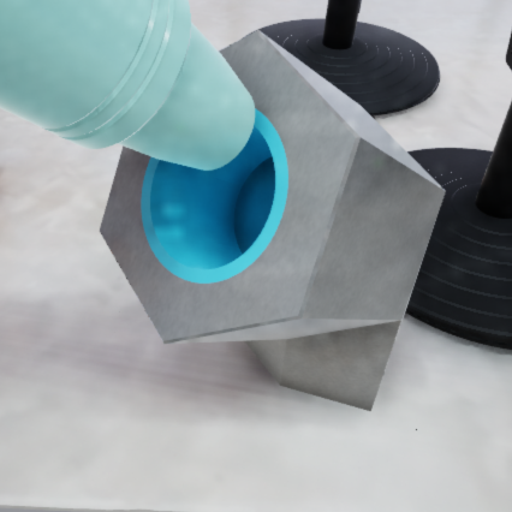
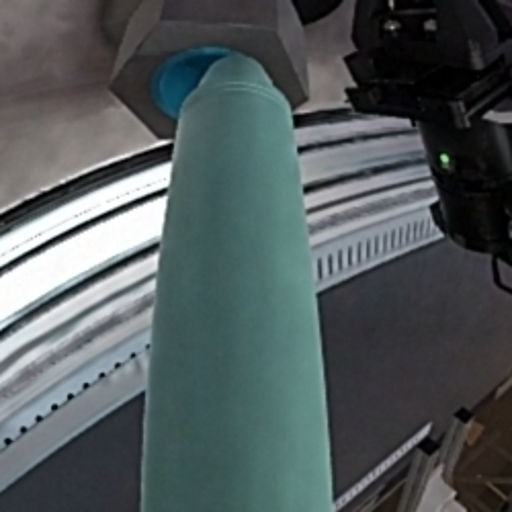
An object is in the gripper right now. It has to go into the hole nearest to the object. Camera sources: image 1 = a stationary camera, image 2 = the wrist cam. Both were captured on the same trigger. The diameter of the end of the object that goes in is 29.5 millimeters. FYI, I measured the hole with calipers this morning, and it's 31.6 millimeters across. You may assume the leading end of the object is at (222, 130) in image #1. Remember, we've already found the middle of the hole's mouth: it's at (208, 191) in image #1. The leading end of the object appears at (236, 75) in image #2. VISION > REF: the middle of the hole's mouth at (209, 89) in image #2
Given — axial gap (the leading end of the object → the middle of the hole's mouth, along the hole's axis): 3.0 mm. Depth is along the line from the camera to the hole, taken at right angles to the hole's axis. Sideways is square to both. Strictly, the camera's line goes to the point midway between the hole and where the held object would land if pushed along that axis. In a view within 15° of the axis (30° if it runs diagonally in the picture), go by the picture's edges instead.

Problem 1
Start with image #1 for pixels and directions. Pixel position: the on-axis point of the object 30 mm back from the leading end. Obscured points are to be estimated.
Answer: (103, 50)

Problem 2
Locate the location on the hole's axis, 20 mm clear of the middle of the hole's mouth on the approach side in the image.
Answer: (136, 169)

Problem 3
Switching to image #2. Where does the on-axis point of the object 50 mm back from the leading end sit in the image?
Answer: (234, 168)

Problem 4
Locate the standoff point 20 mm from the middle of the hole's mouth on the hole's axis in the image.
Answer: (205, 126)

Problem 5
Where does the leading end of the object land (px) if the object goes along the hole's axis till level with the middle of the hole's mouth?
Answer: (236, 70)

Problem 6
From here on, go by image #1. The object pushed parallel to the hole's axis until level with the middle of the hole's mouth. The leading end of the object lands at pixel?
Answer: (231, 134)

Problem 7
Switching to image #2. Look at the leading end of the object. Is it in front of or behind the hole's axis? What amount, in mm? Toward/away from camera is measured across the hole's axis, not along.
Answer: in front, 9 mm

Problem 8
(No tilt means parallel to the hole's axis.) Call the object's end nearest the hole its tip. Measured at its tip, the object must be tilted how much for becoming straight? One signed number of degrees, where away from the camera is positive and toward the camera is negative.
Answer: -9°

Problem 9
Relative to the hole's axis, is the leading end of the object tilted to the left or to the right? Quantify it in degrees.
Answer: 0 degrees
